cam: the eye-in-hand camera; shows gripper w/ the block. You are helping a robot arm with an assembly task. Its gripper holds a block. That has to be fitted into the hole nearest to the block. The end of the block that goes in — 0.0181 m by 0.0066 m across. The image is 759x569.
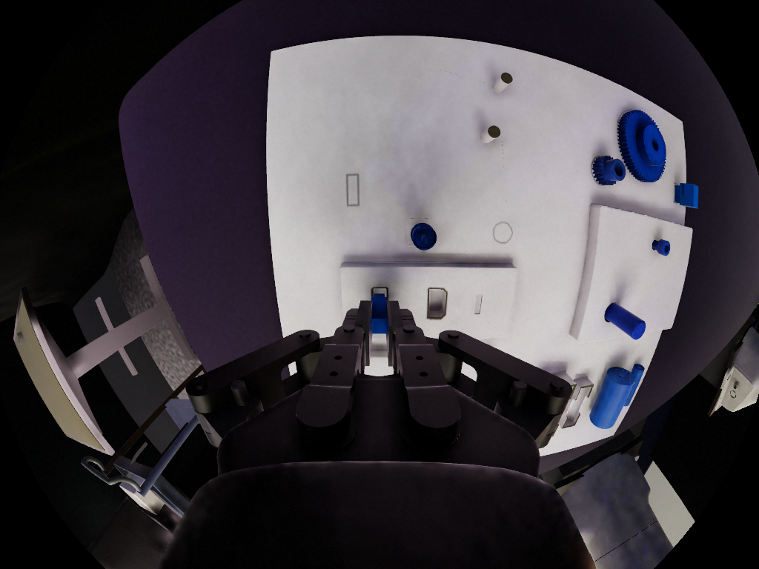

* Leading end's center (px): [379, 306]
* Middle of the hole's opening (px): [380, 303]
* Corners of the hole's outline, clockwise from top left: [372, 288], [386, 288], [386, 317], [373, 317]
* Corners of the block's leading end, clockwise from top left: [374, 293], [384, 293], [385, 318], [375, 319]
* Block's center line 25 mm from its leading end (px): [380, 325]
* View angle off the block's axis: 24.5°
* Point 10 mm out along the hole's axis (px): [379, 309]
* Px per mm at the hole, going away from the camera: 1.4
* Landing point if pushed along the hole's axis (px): [380, 304]
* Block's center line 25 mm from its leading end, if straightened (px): [377, 323]
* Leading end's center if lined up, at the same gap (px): [379, 305]
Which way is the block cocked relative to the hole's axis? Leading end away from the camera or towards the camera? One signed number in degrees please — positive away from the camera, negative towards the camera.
-1.8
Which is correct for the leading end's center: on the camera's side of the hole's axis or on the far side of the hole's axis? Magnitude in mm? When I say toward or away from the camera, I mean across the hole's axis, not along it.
Far side, 0.5 mm
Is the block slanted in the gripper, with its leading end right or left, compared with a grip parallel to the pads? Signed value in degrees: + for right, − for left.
-0.6
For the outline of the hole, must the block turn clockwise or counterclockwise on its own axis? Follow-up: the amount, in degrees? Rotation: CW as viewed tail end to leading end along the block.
Clockwise, 0.7°
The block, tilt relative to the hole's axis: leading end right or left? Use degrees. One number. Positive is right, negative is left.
-3.9
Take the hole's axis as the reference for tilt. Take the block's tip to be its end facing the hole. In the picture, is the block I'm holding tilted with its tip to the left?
Yes
